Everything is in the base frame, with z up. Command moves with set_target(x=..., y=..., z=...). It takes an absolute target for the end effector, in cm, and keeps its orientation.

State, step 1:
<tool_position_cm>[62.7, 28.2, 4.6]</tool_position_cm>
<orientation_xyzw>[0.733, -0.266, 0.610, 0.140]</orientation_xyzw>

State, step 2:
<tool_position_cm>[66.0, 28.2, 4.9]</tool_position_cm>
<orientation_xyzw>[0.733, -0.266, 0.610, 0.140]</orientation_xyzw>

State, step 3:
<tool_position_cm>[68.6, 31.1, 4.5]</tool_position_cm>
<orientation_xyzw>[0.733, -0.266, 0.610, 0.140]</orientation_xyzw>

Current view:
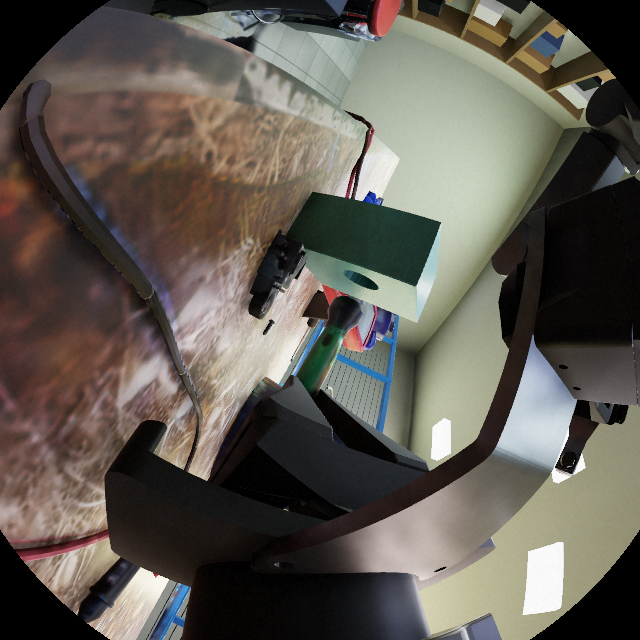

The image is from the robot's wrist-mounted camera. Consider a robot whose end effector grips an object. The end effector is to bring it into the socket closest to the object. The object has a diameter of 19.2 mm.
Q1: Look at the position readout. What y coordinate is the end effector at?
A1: 31.1

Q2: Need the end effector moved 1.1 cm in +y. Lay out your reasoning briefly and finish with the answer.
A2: Now at [68.6, 31.1, 4.5]
Move by [0.0, 1.1, 0.0]
x: 68.6 + 0.0 = 68.6
y: 31.1 + 1.1 = 32.2
z: 4.5 + 0.0 = 4.5
Answer: set_target(x=68.6, y=32.2, z=4.5)

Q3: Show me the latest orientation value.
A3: [0.733, -0.266, 0.610, 0.140]
